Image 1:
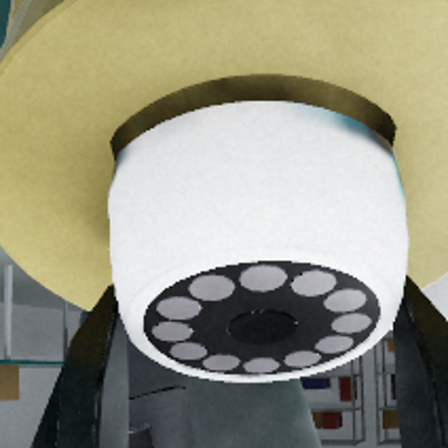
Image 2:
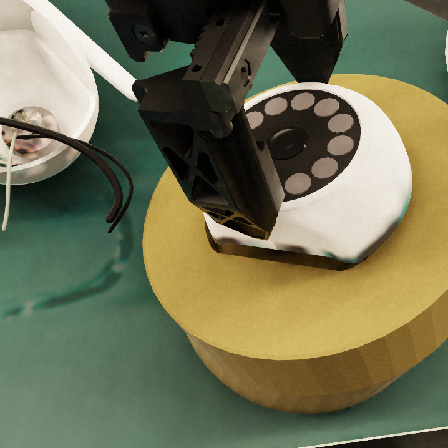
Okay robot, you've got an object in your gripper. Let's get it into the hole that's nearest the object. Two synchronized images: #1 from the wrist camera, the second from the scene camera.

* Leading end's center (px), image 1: (255, 226)
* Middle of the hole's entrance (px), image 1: (255, 208)
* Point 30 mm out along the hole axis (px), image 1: (265, 312)
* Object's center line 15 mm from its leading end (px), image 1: (258, 276)
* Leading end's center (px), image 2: (305, 191)
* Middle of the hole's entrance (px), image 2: (300, 195)
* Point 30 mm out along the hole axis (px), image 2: (280, 145)
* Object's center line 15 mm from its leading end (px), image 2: (296, 167)
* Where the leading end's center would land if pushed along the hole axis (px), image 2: (307, 196)
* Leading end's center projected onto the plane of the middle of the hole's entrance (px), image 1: (254, 216)
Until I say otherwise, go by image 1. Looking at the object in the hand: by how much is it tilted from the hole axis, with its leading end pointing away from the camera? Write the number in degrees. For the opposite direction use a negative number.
0
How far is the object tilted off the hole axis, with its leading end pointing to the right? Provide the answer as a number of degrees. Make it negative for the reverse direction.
1
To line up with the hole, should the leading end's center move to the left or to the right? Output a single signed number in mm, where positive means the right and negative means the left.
0.5
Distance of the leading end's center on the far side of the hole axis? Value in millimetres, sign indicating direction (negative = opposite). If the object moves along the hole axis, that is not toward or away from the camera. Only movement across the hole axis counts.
3.0
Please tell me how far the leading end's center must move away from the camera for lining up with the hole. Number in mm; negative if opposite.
-3.0
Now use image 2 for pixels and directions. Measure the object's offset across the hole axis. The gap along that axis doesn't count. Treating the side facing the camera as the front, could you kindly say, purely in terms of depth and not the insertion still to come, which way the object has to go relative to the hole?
Toward the back
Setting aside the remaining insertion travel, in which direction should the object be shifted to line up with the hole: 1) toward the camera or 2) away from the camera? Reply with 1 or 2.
2
